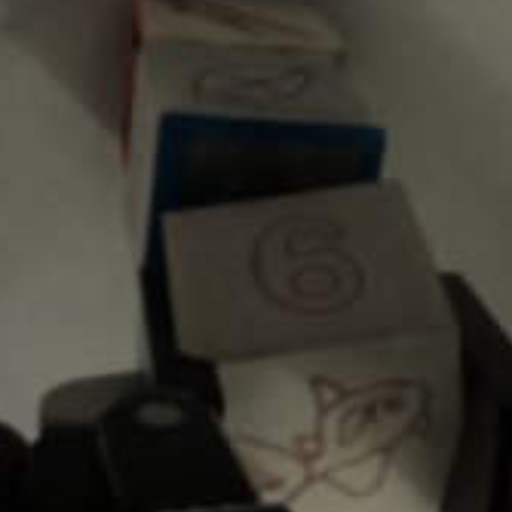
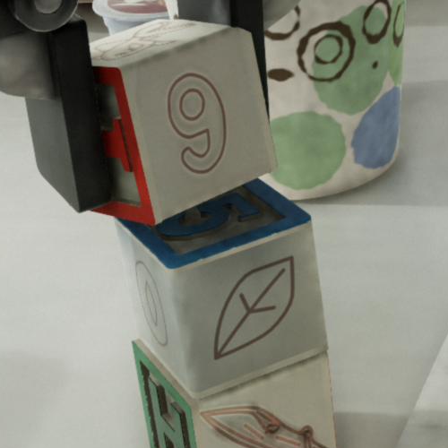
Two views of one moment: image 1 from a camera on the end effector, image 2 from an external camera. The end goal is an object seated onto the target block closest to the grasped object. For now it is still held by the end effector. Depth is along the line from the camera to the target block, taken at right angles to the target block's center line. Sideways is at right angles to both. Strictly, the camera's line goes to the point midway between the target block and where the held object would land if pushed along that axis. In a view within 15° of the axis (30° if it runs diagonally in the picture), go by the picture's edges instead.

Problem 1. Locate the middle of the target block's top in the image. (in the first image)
(260, 222)
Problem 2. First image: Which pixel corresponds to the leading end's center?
(288, 284)
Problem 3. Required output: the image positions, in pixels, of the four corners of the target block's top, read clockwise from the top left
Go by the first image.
(159, 112), (391, 127), (353, 325), (136, 311)
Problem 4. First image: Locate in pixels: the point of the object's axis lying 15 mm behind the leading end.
(307, 360)
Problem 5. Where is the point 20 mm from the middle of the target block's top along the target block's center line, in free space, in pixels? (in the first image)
(287, 296)
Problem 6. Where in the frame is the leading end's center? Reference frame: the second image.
(171, 188)
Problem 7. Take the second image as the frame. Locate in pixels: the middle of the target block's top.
(208, 213)
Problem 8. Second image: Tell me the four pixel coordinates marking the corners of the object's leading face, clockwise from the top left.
(68, 206), (185, 156), (279, 170), (156, 226)
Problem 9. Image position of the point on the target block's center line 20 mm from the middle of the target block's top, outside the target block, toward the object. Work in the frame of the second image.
(193, 117)
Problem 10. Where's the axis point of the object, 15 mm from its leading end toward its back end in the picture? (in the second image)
(155, 115)
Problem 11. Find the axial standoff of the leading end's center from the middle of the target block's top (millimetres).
3.9
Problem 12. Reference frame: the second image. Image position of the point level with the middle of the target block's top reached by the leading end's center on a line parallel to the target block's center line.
(174, 206)
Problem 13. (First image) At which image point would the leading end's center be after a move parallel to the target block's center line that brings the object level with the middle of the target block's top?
(283, 270)
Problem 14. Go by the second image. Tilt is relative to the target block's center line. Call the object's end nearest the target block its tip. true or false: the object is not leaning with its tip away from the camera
true
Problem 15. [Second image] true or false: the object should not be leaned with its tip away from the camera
false
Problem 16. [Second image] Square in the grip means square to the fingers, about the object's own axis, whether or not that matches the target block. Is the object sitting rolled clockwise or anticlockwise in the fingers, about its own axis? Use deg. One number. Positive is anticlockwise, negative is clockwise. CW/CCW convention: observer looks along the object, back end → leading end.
+12
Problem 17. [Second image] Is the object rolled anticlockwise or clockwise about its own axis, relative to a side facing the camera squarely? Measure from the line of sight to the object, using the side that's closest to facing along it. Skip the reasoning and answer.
Anticlockwise
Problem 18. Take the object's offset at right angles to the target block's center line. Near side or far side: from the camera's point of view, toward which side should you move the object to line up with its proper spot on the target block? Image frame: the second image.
Near side
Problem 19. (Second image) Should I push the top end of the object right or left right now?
Right
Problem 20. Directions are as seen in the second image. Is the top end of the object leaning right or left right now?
Left
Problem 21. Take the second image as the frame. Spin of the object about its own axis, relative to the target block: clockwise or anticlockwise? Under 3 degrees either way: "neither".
Anticlockwise
